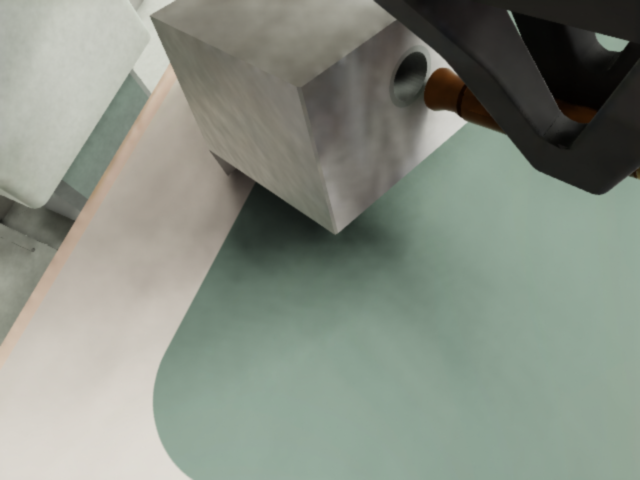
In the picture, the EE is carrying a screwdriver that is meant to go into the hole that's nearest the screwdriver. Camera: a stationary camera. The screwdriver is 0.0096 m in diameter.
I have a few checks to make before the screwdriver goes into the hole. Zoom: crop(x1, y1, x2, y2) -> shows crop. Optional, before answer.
crop(360, 10, 480, 130)
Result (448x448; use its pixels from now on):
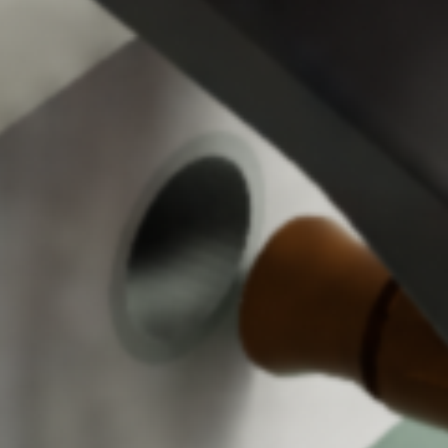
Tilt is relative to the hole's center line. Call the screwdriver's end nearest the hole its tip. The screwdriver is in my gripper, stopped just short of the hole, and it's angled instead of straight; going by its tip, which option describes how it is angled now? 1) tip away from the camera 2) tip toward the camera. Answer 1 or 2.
1
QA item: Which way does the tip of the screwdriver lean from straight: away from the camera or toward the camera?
The tip leans 3° away from the camera.
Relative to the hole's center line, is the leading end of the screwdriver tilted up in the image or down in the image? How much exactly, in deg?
down, 4°
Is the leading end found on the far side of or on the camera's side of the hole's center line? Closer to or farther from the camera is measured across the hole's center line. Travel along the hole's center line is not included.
far side
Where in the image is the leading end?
(285, 292)
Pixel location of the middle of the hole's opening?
(189, 250)
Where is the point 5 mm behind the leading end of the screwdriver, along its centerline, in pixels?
(351, 312)
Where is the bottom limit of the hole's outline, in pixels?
(151, 341)
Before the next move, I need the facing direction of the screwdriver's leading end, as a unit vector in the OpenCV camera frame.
[-0.65, -0.41, 0.64]
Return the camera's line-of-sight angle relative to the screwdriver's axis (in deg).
54°
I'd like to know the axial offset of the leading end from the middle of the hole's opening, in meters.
0.0041 m
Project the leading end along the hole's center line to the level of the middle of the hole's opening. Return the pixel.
(232, 271)
